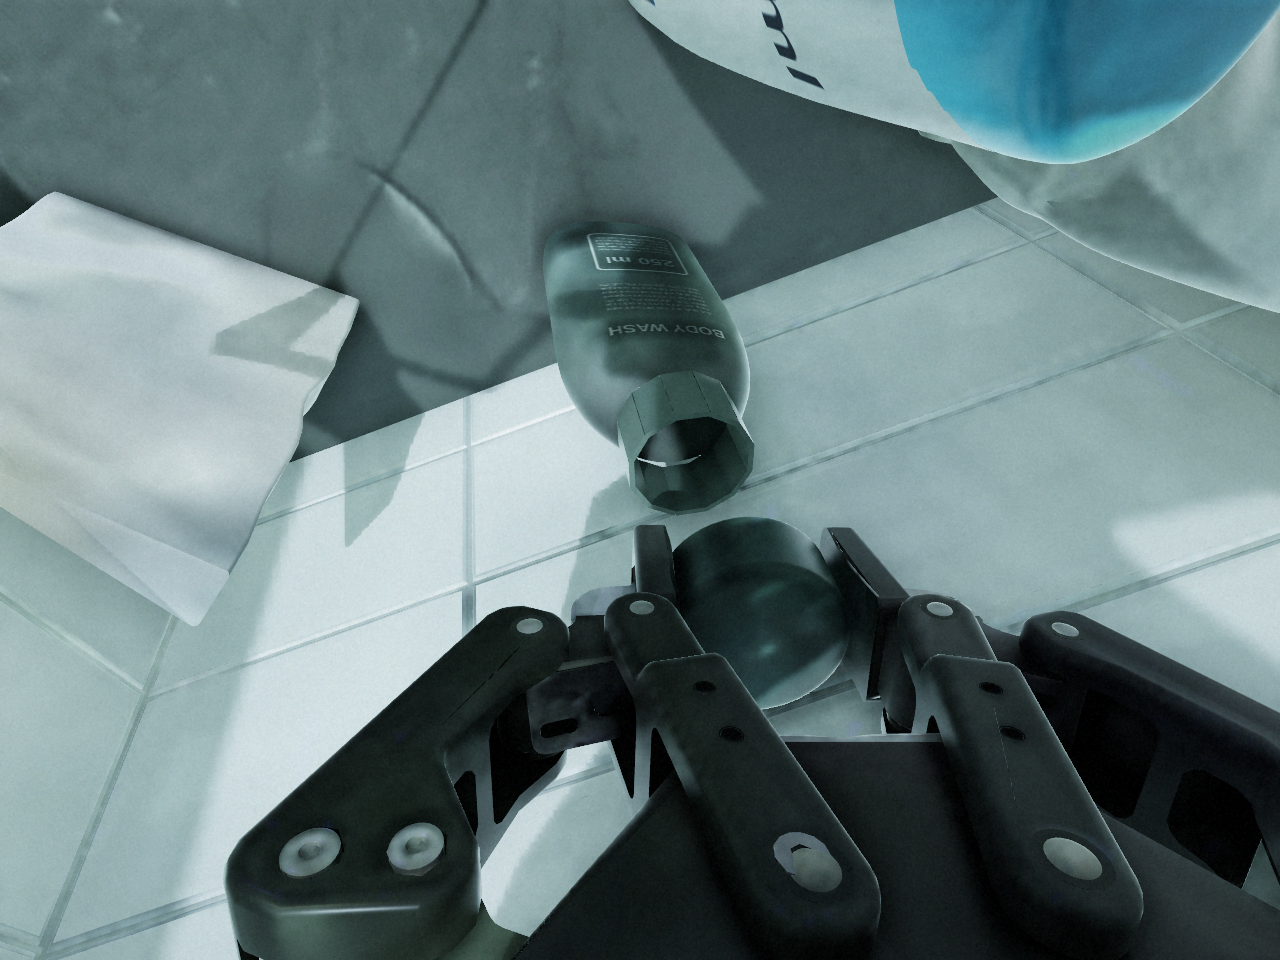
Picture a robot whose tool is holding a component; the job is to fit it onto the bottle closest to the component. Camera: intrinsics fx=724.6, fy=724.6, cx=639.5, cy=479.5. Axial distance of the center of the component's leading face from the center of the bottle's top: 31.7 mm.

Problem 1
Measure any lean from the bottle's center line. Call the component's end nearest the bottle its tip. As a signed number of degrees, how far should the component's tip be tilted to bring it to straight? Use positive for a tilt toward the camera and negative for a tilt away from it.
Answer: +17°

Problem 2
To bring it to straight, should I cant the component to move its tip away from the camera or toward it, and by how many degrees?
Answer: Tip toward the camera, 17°

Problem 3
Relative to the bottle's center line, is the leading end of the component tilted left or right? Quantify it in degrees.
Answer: 2 degrees right

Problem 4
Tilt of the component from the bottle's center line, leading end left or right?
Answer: Right

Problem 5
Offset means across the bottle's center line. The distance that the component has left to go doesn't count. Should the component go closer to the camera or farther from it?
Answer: Closer

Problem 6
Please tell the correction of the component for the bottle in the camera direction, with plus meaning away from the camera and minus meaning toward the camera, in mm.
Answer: -10.9 mm

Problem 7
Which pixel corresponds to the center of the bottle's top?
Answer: (692, 466)

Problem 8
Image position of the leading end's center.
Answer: (742, 581)

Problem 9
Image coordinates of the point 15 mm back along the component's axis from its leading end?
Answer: (754, 620)

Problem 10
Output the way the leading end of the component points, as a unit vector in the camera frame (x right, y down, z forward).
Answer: [-0.04, -0.41, 0.91]

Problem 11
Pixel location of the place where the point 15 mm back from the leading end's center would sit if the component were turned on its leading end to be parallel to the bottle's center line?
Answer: (762, 633)

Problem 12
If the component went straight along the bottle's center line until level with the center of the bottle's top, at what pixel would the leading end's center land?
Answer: (707, 494)
